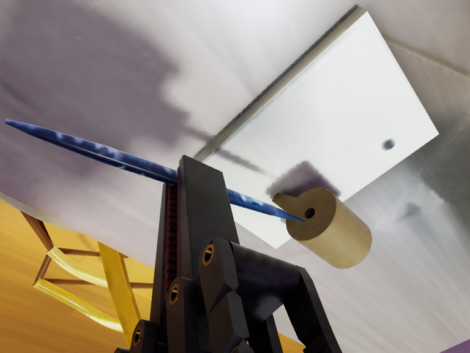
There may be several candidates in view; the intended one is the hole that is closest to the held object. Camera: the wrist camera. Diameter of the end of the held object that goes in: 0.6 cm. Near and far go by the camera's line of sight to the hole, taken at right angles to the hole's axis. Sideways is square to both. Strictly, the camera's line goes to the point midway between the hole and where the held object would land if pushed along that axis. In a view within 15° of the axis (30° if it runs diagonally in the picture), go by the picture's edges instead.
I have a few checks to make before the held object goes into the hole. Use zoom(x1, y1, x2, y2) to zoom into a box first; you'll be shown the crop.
zoom(250, 170, 350, 270)
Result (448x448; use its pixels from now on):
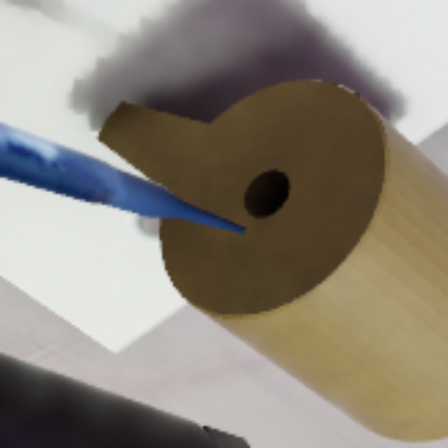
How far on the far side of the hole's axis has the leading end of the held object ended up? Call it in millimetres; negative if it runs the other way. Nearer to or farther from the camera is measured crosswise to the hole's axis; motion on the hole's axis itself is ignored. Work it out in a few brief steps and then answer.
Leading end at (243, 230), hole at (266, 193)
Gap along the axis ≈ 2.3 mm
Pushed straight in, it lands at (252, 237)
Its miss has a component of 16.7 px nearer to the camera
Scale that way ≈ 5.24 px/mm
Offset = 16.7 / 5.24 = 3.2 mm
So: -3.2
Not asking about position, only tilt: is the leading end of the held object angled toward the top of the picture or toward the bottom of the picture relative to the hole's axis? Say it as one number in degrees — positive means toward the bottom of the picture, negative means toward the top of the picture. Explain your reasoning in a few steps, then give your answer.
Leading end at (243, 230)
30 mm back along its center line: (78, 175)
If it were straight, that would be at (108, 126)
The difference has a component of 57.8 px toward the bottom of the picture
At about 7.81 px/mm, that's 57.8 / 7.81 = 7.4 mm
Its tail end leans asin(7.4 / 30) = 14° that way, so its leading end points toward the top of the picture
So: -14
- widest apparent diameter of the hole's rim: 53 px
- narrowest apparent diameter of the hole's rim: 39 px
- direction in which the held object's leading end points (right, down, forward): [0.80, 0.30, 0.52]
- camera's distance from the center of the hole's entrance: 22.7 cm
